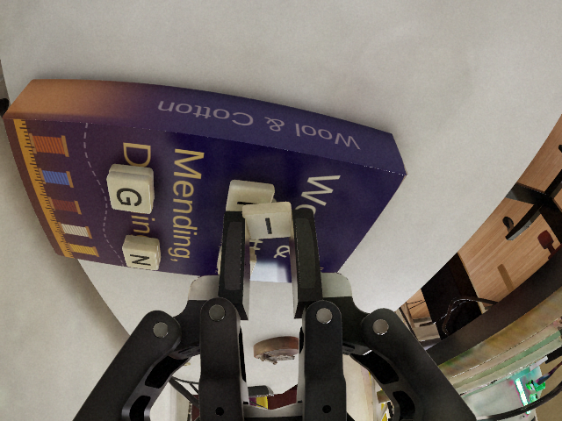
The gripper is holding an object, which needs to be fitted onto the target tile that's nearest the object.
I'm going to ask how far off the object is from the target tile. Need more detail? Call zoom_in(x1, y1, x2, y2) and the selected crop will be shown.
zoom_in(200, 140, 330, 270)
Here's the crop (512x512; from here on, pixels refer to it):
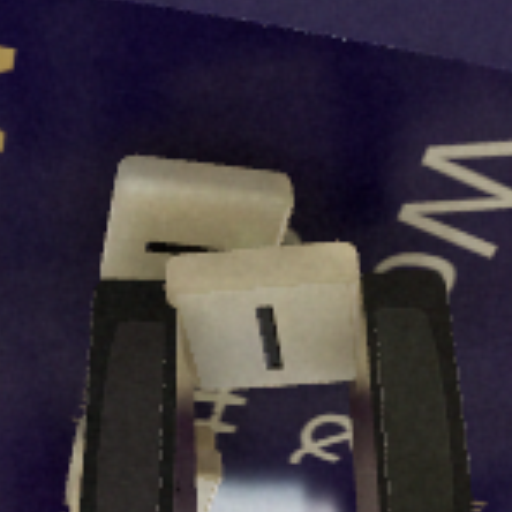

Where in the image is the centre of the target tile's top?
(193,252)

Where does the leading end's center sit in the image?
(269,305)

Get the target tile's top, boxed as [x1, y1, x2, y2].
[97, 178, 298, 317]

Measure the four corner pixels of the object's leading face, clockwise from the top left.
(163,254), (356,238), (364,350), (194,363)

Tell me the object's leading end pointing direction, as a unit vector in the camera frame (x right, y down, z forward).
[-0.04, -0.77, 0.63]

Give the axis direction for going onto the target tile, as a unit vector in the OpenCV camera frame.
[-0.09, -0.73, 0.68]

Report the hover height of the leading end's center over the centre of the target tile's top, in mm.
8.9 mm

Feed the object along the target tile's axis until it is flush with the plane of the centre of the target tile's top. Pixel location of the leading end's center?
(264,245)

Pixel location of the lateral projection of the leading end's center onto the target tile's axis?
(195,312)

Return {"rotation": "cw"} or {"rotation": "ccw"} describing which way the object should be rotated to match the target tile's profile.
{"rotation": "cw"}

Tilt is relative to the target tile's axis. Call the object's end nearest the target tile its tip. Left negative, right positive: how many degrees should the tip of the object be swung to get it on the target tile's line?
-3°

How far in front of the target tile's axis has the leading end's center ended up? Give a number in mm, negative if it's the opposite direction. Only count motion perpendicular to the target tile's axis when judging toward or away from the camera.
0.5

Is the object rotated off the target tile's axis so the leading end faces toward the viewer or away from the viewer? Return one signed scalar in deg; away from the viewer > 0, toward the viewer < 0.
-4

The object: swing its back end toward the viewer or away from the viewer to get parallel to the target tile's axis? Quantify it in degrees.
Toward, 4 deg

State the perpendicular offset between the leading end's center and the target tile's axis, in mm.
7.9 mm
